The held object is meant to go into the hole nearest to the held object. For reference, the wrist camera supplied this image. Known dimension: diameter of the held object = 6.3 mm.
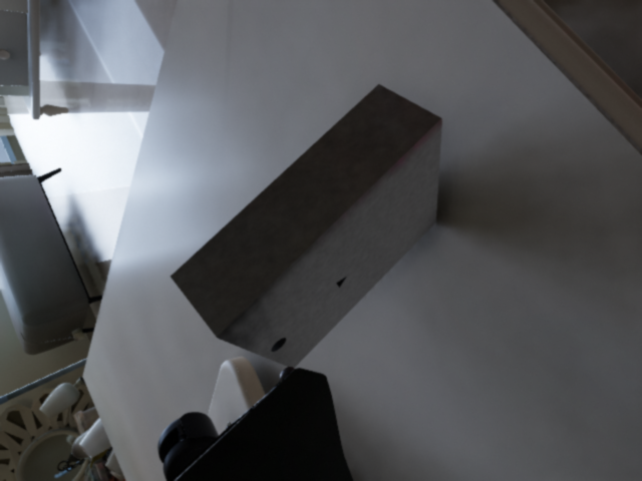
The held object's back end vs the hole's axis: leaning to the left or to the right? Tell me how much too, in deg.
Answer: Right, 0.7 degrees
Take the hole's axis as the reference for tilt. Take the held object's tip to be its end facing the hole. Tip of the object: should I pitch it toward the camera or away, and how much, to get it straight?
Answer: Away, 7.6°
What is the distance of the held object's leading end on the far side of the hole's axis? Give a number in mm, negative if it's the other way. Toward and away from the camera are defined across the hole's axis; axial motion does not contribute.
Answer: -2.4
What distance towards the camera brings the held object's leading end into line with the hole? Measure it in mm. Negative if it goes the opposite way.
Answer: -2.4
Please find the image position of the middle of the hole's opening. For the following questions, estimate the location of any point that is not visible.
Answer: (278, 344)
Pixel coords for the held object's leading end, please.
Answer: (284, 370)
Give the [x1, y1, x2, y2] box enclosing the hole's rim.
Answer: [271, 337, 286, 351]
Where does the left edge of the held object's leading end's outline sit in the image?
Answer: (277, 377)
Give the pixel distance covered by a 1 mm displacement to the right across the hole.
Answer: 2.8
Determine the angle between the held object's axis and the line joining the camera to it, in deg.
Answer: 79.8 degrees
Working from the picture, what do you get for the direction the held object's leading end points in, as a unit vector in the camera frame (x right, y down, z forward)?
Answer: [-0.68, -0.64, 0.34]
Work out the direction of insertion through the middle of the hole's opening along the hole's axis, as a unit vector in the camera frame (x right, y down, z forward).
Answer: [-0.66, -0.59, 0.46]
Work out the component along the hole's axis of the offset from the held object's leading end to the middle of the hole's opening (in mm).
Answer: 9.5 mm
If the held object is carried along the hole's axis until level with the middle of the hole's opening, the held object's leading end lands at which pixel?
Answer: (267, 351)
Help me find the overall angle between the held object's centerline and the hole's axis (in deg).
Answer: 7.6 degrees
